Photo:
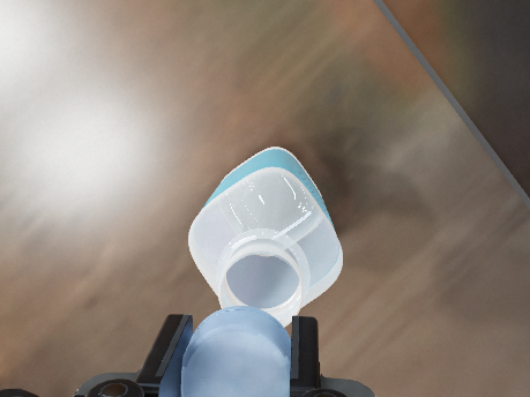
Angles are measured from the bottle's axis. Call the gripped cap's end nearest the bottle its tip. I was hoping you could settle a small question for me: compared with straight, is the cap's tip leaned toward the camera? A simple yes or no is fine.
No
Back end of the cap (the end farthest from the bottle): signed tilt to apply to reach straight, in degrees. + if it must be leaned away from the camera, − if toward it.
4°
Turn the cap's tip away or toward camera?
toward
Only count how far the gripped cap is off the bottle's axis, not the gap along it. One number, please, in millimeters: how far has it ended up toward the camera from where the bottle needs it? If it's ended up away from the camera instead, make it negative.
-14.4 mm
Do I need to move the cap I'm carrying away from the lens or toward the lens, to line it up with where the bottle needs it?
I need to move it toward the lens.
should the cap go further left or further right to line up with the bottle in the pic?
further right
